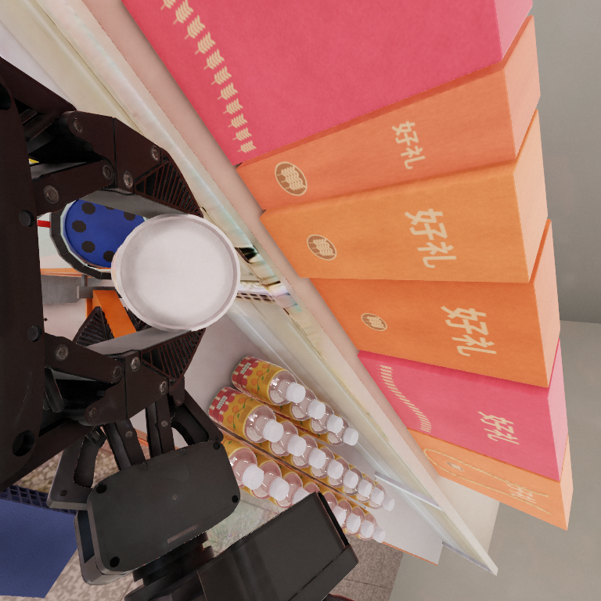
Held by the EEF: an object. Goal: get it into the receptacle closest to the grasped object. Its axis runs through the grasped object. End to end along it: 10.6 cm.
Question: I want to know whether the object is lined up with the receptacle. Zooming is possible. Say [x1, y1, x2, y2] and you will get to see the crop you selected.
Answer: [10, 50, 350, 390]
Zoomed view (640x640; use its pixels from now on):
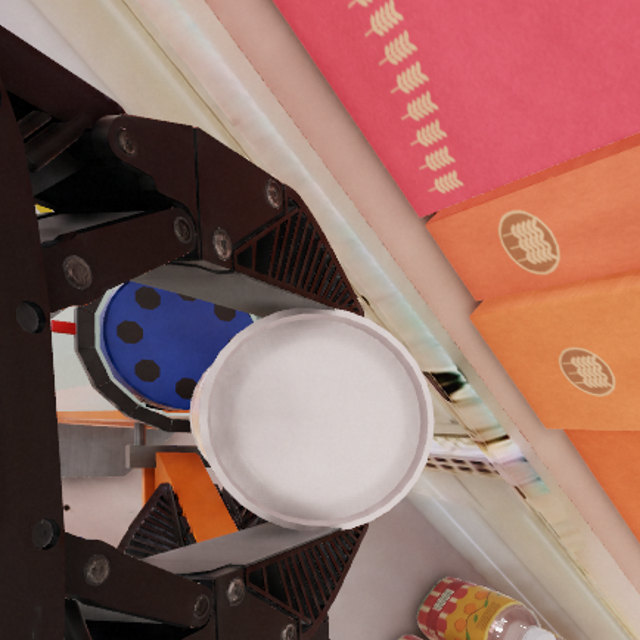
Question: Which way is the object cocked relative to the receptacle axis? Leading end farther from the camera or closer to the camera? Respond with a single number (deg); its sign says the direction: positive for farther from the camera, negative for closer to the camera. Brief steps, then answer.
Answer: Leading end at [273, 418]
50 mm back along its center line: [293, 419]
If it were straight, that would be at [328, 418]
The difference has a component of 32.9 px closer to the camera
At about 2.71 px/mm, that's 32.9 / 2.71 = 12.1 mm
Its rear end leans asin(12.1 / 50) = 14° that way, so its leading end points farther from the camera
Answer: 14
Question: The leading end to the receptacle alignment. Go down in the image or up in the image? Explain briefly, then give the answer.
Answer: Leading end at [273, 418], receptacle at [189, 341]
Gap along the axis ≈ 31.0 mm
Pushed straight in, it lands at [246, 417]
Its miss has a component of 82.3 px down in the image
Scale that way ≈ 2.33 px/mm
Offset = 82.3 / 2.33 = 35.3 mm
Answer: up
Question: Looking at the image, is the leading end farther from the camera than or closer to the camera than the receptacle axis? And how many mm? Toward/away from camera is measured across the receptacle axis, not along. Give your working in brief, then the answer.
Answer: Leading end at [273, 418], receptacle at [189, 341]
Gap along the axis ≈ 31.0 mm
Pushed straight in, it lands at [246, 417]
Its miss has a component of 39.7 px farther from the camera
Scale that way ≈ 2.42 px/mm
Offset = 39.7 / 2.42 = 16.4 mm
Answer: farther, 16.4 mm
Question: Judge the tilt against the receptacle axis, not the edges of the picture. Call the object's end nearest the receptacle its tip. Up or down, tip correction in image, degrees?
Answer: Up 2°
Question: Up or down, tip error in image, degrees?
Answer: Down 2°
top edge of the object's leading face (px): [258, 344]
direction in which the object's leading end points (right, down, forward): [-0.51, -0.08, 0.85]
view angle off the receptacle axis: 17 degrees
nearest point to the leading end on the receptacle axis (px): [213, 335]
